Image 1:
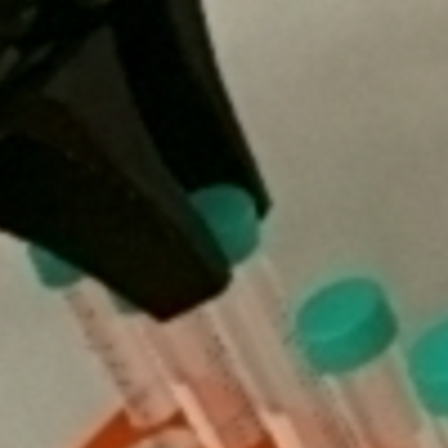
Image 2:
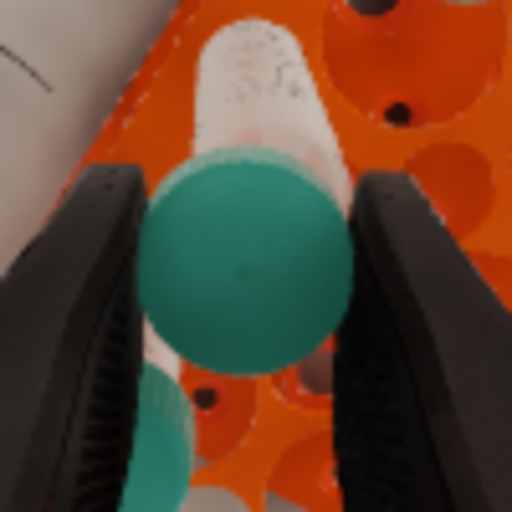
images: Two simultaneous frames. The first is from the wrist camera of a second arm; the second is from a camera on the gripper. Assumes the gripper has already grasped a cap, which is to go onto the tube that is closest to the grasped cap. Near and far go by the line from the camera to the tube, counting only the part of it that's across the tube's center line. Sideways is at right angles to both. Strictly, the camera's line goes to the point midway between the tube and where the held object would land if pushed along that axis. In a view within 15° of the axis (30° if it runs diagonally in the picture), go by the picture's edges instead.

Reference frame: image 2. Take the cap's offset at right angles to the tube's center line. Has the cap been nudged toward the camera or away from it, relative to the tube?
Away from it

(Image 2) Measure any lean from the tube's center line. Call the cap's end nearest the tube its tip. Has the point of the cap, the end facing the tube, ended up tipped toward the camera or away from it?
Away from it

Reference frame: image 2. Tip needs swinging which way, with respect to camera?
Toward the camera.

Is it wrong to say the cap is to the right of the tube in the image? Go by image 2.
Yes

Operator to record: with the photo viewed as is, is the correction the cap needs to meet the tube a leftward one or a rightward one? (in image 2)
Rightward

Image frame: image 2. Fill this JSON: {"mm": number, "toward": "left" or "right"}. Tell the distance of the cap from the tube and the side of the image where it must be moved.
{"mm": 3, "toward": "right"}
